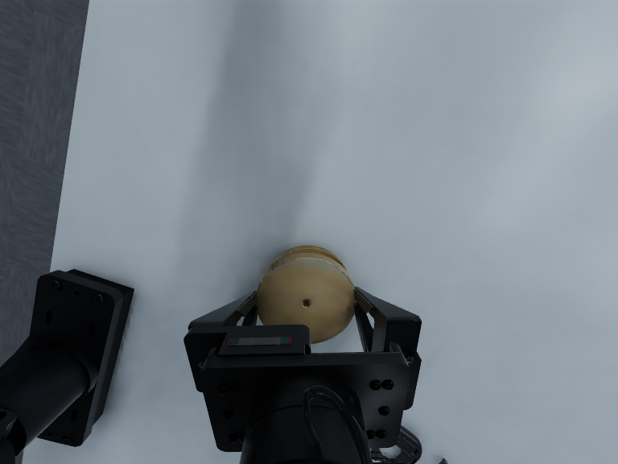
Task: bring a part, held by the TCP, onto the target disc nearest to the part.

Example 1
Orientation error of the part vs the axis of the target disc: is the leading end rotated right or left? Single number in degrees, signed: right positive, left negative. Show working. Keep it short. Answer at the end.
Leading end at (306, 297)
10 mm back along its center line: (306, 303)
If it were straight, that would be at (306, 302)
The difference has a component of 0.1 px left
At about 1.12 px/mm, that's 0.1 / 1.12 = 0.1 mm
Its tail end leans asin(0.1 / 10) = 1° that way, so its leading end points right
Answer: +1

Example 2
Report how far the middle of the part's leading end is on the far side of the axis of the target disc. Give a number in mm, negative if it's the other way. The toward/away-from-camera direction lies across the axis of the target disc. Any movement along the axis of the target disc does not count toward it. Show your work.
Leading end at (306, 297), target disc at (307, 290)
Gap along the axis ≈ 21.5 mm
Pushed straight on, it lands at (306, 286)
Its miss has a component of 4.1 px closer to the camera
Scale that way ≈ 0.89 px/mm
Offset = 4.1 / 0.89 = 4.6 mm
Answer: -4.6

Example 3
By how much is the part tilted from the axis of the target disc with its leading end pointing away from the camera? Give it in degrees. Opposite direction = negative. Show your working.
If it were straight, the part would be seen about 29° from end-on
It's seen about 34° from end-on
Its tail end leans 34 - 29 = 5° farther from the camera, so its leading end points closer to the camera
Answer: -5

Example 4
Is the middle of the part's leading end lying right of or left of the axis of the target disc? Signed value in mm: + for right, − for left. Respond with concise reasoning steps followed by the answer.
Leading end at (306, 297), target disc at (307, 290)
Gap along the axis ≈ 21.5 mm
Pushed straight on, it lands at (306, 286)
Its miss has a component of 1.2 px left
Scale that way ≈ 0.97 px/mm
Offset = 1.2 / 0.97 = 1.2 mm
Answer: -1.2
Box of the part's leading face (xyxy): [258, 252, 354, 335]
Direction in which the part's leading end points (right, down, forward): [-0.02, -0.32, 0.95]
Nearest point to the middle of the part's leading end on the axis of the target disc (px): (307, 301)
